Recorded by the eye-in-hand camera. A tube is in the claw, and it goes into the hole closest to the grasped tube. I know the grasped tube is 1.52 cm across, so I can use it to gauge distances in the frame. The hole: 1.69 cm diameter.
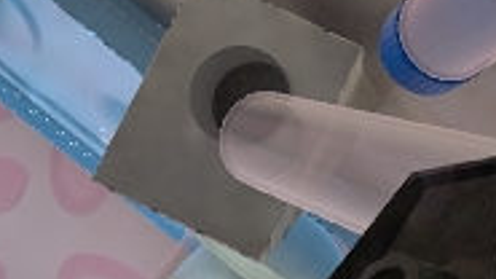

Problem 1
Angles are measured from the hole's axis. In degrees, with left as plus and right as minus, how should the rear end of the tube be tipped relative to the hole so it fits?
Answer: +27°

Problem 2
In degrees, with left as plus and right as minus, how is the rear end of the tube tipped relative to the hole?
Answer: -27°

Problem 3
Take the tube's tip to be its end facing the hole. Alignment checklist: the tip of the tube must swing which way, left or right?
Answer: right

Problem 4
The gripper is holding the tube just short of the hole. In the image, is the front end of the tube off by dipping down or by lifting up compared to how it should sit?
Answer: up

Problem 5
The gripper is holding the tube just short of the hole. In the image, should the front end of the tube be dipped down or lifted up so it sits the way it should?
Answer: down

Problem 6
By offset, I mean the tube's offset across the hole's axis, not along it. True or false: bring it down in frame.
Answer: False

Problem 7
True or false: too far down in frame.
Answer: True

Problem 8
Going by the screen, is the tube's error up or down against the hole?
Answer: The error is down on the screen.

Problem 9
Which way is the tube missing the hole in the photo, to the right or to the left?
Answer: It's missing it to the right.
